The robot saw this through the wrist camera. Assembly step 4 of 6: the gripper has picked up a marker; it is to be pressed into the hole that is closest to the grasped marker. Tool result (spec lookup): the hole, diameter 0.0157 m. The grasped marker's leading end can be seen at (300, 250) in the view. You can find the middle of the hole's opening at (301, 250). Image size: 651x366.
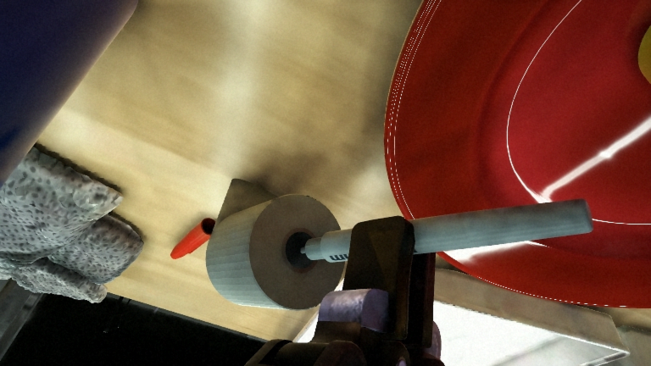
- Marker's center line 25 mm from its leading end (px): (346, 245)
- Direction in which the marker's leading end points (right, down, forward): [-0.75, 0.20, 0.63]
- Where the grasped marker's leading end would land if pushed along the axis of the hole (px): (299, 250)
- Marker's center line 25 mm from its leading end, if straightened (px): (336, 245)

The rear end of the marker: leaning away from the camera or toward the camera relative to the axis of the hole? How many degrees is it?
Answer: Away, 12.6 degrees

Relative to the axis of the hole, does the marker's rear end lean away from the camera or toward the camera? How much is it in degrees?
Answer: Away, 12.6 degrees

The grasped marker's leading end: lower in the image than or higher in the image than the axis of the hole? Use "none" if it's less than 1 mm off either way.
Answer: none

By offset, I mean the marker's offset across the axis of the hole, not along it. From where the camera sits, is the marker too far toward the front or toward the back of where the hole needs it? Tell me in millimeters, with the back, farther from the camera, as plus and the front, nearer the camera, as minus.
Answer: -1.0 mm
